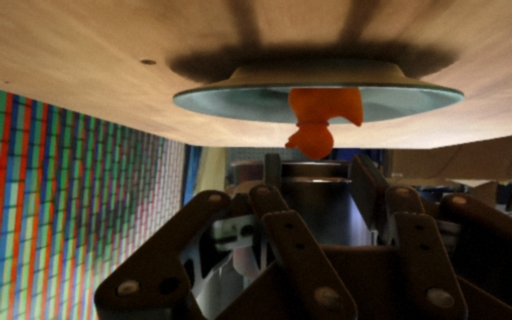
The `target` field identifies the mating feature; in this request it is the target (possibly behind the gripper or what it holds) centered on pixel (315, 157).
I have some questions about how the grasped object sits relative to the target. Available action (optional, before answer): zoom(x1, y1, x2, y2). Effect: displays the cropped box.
zoom(170, 40, 390, 260)
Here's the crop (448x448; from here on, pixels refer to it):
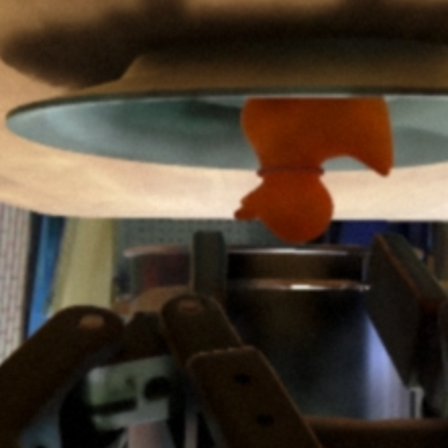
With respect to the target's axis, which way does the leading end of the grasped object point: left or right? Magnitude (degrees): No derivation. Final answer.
Left, 0.6°
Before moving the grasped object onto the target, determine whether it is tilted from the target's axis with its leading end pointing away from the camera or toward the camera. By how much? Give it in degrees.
Away, 1.0°
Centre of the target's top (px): (296, 239)
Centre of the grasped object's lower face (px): (268, 250)
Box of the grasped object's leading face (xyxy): [123, 242, 423, 256]
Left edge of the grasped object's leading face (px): (125, 250)
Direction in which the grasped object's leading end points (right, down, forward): [0.01, -1.00, 0.06]
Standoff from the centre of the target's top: 3.7 mm
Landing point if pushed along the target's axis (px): (269, 239)
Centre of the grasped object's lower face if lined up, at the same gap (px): (296, 251)
